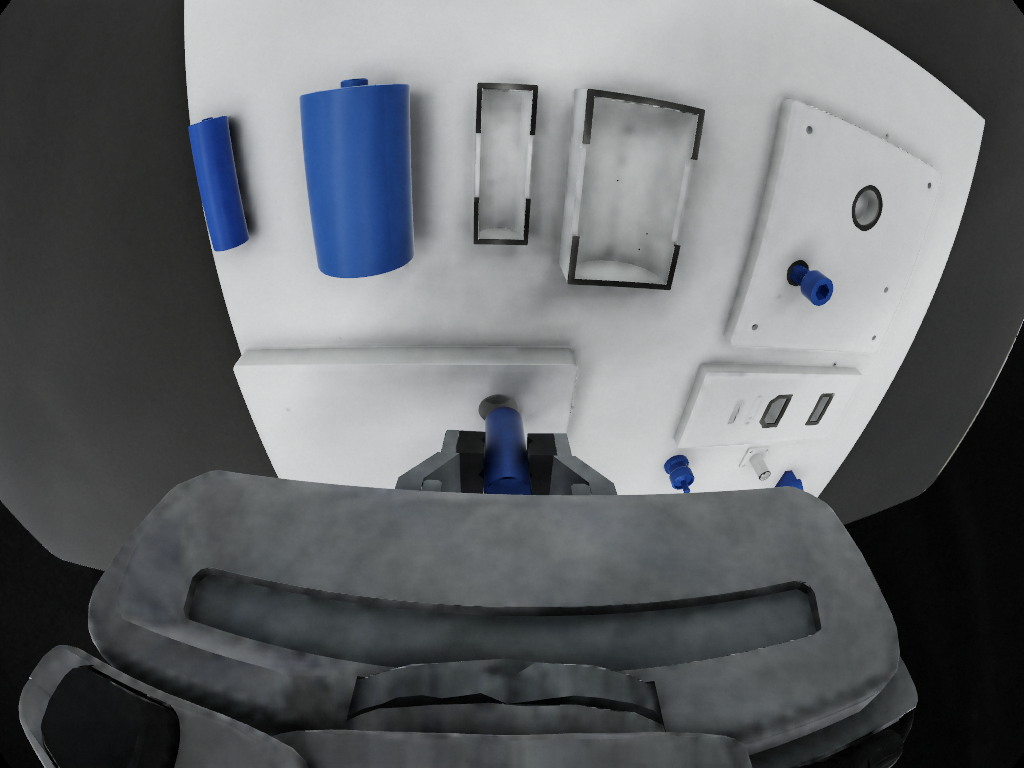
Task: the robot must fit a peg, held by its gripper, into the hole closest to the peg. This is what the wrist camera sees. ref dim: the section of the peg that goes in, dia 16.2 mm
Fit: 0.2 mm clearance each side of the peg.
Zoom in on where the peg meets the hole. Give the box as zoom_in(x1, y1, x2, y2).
zoom_in(410, 390, 620, 600)
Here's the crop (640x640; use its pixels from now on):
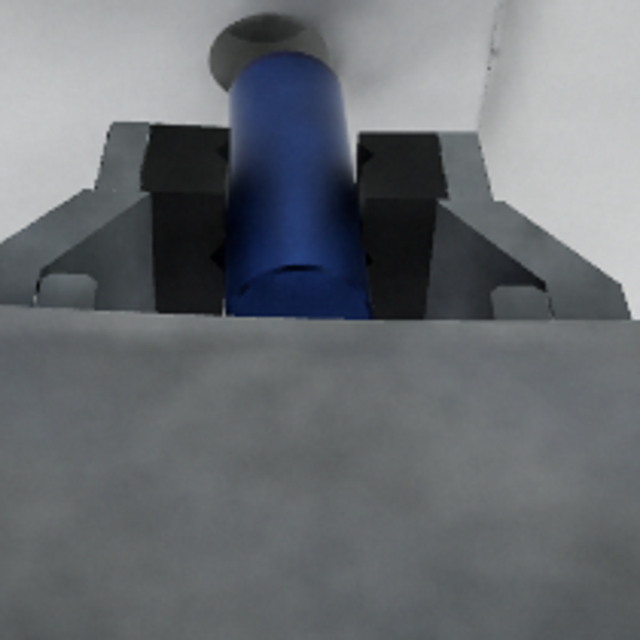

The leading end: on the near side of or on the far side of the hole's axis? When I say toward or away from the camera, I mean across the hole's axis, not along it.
Far side

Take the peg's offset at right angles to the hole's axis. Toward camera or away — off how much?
4.0 mm away from the camera.

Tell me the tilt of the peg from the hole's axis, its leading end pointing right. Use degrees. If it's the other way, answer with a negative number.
0.6

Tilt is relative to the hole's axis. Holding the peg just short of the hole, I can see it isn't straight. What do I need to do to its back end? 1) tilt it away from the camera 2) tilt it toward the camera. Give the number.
1

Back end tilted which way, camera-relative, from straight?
Toward the camera.

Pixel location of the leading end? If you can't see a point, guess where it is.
(286, 99)

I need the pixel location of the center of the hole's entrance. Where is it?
(269, 60)

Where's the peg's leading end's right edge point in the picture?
(343, 96)

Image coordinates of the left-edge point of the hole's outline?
(209, 64)

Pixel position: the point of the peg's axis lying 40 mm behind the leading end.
(295, 272)

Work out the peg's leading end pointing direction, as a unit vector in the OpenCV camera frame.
[-0.04, -0.42, 0.91]

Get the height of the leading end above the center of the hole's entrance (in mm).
4.0 mm

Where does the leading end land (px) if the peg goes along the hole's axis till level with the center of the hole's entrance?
(284, 80)

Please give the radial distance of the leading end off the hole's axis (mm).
4.5 mm
